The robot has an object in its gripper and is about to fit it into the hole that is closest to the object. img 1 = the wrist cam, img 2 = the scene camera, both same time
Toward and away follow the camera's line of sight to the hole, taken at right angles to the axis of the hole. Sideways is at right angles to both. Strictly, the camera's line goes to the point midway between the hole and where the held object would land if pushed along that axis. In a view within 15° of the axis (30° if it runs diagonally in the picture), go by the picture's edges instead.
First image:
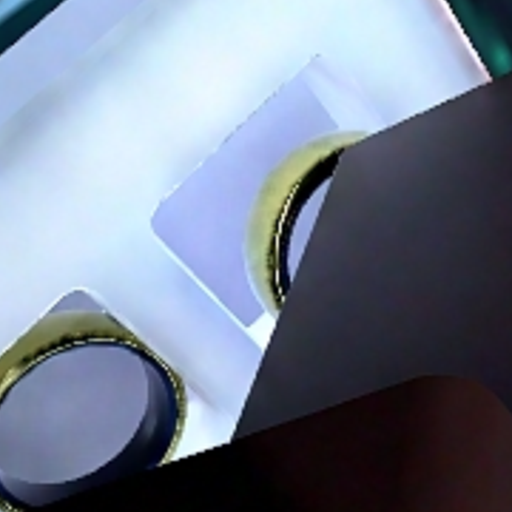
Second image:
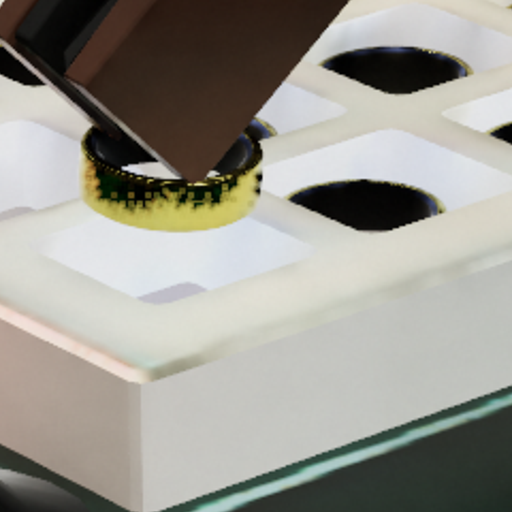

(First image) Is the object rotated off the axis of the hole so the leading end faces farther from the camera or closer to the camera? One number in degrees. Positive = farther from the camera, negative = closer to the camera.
5
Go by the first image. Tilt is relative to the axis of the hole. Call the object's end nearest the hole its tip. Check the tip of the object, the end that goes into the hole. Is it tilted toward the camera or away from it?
Away from it
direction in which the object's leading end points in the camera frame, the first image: [-0.55, -0.23, 0.81]
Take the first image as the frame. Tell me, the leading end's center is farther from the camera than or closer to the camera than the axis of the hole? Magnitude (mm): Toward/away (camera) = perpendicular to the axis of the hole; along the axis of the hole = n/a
farther, 0.4 mm
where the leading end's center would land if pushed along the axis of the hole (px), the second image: x=169, y=247
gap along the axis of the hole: 7.1 mm
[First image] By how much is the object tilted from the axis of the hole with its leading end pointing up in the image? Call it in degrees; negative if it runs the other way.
0
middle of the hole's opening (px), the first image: x=308, y=216
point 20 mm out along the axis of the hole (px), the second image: x=169, y=102
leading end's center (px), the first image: x=343, y=234
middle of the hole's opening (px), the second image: x=172, y=247
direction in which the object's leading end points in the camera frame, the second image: [-0.05, 0.91, 0.42]
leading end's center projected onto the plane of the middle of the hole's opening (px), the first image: x=311, y=217
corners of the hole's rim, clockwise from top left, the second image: x=23, y=243, x=187, y=192, x=322, y=251, x=156, y=306
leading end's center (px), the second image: x=168, y=196
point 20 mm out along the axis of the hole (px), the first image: x=408, y=269
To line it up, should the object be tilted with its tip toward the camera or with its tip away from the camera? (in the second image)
Tilt it 3° with its tip toward the camera.
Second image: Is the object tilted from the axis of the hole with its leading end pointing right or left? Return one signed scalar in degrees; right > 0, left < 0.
-4
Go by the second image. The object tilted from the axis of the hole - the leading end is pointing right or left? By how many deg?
left, 4°
